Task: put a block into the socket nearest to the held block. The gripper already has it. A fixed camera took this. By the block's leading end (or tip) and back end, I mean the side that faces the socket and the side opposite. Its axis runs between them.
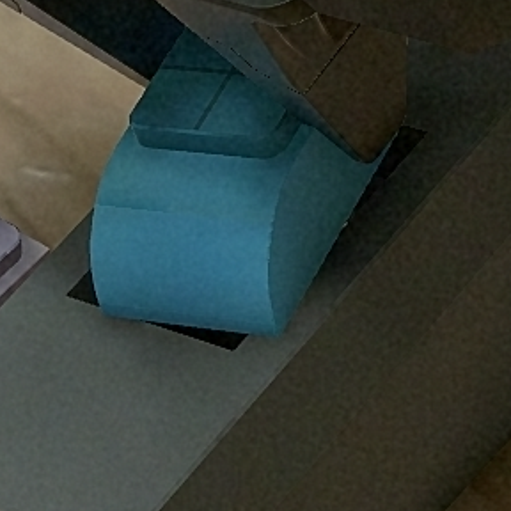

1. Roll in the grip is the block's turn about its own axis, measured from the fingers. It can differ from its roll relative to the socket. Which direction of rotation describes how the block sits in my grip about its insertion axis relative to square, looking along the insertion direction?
Counterclockwise
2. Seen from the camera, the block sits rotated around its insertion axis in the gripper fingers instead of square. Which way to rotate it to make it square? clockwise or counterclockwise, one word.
clockwise
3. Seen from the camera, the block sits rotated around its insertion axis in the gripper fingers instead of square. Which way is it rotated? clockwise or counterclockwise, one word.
counterclockwise
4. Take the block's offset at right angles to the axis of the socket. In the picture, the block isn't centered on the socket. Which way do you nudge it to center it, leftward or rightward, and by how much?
Leftward, 1 mm
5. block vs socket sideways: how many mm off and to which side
1 mm, right
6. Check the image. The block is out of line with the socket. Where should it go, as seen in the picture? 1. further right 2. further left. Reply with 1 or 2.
2
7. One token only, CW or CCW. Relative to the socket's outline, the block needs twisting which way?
CW
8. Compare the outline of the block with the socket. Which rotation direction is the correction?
Clockwise
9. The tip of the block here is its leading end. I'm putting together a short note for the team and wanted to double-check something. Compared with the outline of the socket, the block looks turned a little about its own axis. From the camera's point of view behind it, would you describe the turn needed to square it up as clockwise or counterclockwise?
Clockwise
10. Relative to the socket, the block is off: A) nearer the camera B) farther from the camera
A
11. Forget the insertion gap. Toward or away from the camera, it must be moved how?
Away from the camera
